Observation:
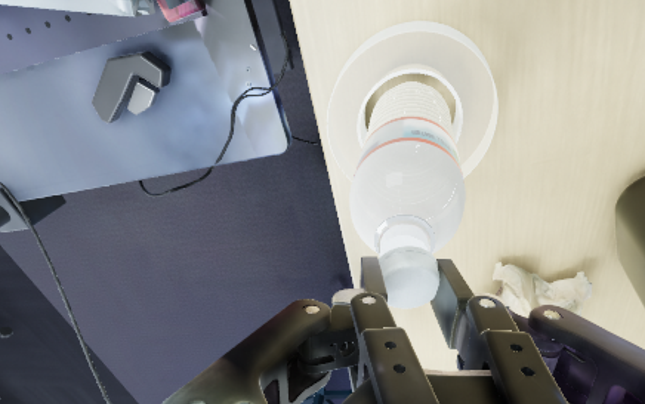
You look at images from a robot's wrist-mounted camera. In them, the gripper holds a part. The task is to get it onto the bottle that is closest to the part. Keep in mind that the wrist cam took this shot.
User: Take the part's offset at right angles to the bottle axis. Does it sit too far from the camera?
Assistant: Yes.

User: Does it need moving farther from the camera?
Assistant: No.

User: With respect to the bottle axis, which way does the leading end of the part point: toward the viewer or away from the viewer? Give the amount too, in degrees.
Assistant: 5.8° toward

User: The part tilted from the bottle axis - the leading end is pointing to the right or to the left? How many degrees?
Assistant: 7.5° left

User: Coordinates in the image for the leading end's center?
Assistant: (405,270)

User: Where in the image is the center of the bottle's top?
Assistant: (403,255)

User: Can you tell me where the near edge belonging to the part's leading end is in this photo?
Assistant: (406,245)

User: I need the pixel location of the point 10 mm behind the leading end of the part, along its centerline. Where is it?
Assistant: (407,286)

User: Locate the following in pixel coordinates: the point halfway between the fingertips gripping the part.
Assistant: (404,277)

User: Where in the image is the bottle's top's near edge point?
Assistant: (404,235)

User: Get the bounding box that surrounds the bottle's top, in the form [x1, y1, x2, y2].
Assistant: [379, 235, 428, 274]

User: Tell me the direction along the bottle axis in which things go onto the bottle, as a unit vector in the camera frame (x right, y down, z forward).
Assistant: [0.15, -0.62, 0.77]

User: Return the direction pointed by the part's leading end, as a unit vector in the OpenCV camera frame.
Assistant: [0.01, -0.70, 0.72]

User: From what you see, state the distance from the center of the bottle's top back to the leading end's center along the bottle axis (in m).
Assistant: 0.0087

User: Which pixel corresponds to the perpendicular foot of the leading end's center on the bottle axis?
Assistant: (403,267)

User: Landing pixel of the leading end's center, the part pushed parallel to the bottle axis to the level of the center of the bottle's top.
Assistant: (405,258)

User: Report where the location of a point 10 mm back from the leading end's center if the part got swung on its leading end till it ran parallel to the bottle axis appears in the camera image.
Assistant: (404,284)
